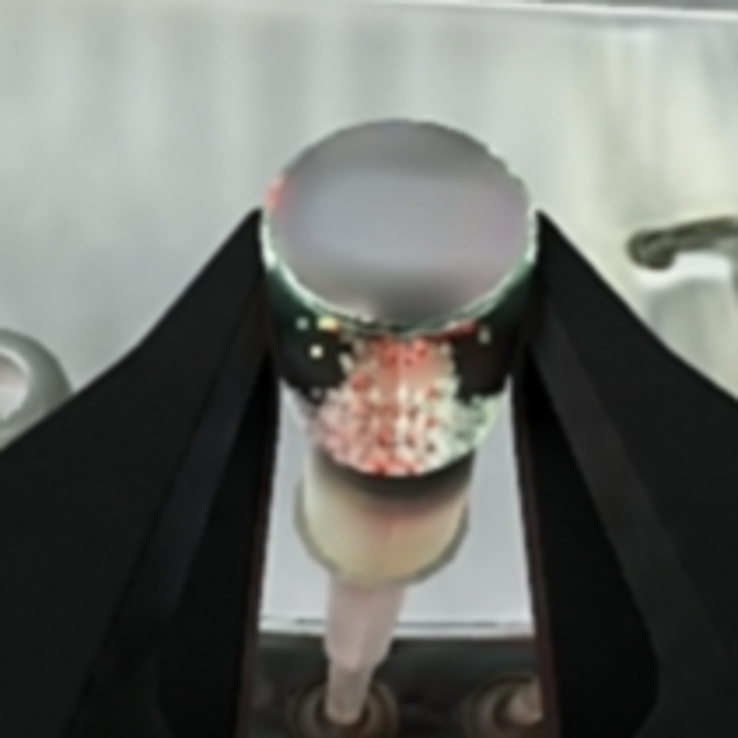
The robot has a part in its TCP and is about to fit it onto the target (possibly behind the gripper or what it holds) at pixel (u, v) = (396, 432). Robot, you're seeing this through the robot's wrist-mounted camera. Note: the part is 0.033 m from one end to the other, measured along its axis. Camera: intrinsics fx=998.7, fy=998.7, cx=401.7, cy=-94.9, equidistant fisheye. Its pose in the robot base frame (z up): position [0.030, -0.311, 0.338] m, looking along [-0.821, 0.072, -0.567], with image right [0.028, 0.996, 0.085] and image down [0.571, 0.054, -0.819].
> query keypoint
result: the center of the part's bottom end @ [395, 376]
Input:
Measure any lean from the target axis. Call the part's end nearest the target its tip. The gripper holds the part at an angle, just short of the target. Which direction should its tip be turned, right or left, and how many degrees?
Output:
Left, 4 degrees

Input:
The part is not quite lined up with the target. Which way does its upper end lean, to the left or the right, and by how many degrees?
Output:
To the left, 4°

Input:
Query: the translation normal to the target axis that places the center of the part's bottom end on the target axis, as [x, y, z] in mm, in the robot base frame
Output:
[4.8, 0.4, 0.0]

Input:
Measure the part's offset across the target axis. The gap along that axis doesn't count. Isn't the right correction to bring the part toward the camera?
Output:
Yes

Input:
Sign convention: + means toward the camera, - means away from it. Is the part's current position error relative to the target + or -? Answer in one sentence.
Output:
The error is -.

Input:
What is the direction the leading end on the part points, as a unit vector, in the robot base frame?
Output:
[-0.01, 0.07, -1.00]

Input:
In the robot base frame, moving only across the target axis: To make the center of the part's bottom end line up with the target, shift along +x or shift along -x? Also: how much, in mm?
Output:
4.8 mm +x

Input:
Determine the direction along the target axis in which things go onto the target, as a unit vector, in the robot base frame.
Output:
[0.00, 0.00, -1.00]

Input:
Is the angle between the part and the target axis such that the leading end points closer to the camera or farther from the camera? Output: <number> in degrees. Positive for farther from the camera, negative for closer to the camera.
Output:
+1

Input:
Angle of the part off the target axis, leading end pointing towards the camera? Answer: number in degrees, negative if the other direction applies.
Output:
-1

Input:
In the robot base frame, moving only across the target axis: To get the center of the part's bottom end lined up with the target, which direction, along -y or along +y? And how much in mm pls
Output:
0.4 mm +y

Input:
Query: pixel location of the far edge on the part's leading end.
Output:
[411, 287]

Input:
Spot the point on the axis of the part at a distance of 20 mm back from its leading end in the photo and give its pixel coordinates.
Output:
[397, 286]

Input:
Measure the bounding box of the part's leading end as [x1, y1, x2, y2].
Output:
[284, 286, 505, 475]

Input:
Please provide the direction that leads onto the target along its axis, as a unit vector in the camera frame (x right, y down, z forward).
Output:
[-0.08, 0.82, 0.57]

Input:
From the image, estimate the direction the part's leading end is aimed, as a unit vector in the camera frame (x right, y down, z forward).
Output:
[-0.02, 0.81, 0.58]

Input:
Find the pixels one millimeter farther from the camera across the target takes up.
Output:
7.4

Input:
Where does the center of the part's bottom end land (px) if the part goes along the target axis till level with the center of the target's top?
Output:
[391, 397]
